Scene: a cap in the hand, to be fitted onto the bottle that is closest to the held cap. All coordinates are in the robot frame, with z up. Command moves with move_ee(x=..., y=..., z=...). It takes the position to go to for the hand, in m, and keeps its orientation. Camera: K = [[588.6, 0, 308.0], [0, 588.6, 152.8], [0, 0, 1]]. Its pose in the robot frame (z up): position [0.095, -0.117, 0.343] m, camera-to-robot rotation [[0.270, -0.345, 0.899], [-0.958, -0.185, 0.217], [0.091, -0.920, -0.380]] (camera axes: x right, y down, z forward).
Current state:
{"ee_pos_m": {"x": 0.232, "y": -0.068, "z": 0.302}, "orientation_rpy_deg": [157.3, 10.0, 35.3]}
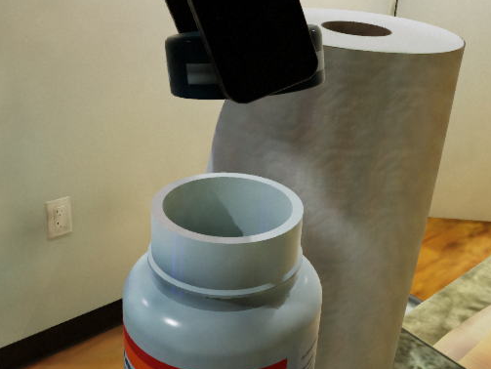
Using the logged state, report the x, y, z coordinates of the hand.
{"x": 0.232, "y": -0.068, "z": 0.302}
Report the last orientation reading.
[157.3, 10.0, 35.3]
